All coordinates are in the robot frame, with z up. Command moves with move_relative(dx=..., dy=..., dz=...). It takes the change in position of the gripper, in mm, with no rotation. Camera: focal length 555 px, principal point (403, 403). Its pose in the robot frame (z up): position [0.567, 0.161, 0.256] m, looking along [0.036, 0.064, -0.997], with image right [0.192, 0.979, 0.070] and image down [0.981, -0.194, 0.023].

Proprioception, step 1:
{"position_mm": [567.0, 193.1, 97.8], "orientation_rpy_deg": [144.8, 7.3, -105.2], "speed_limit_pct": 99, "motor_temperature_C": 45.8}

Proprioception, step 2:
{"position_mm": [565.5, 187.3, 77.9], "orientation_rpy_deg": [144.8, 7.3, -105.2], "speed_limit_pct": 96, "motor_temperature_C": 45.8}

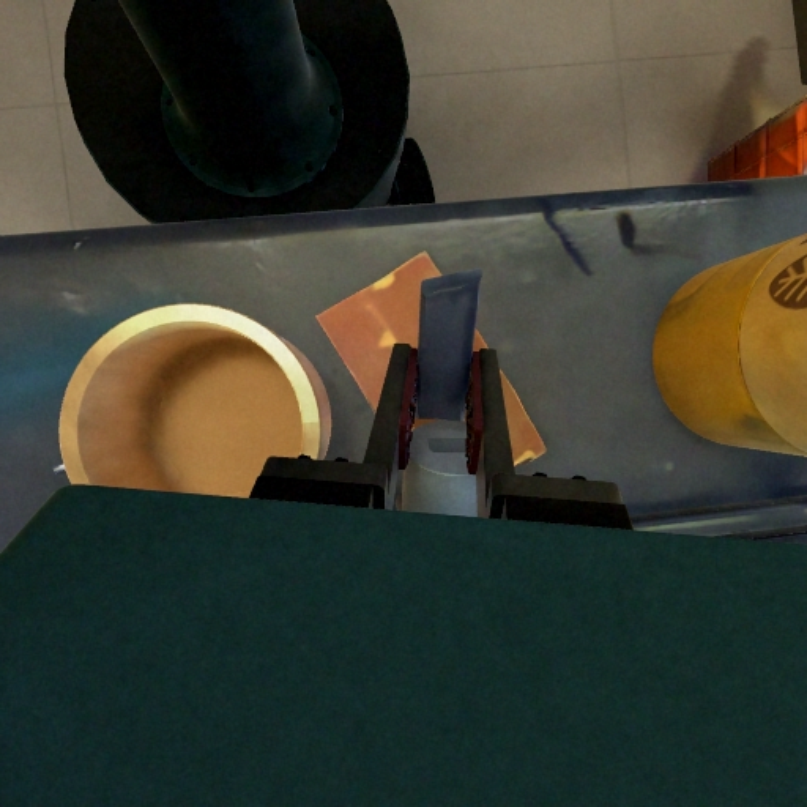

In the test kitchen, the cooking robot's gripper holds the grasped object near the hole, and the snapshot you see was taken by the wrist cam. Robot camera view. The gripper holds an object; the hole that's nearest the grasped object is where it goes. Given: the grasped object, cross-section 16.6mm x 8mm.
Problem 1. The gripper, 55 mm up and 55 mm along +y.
move_relative(dx=0.0, dy=55.0, dz=55.0)
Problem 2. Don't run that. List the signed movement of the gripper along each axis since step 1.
[-1.5, -5.8, -19.9]
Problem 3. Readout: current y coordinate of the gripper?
187.3 mm
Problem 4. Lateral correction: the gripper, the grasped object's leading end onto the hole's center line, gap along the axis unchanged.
move_relative(dx=-0.1, dy=6.3, dz=-2.4)
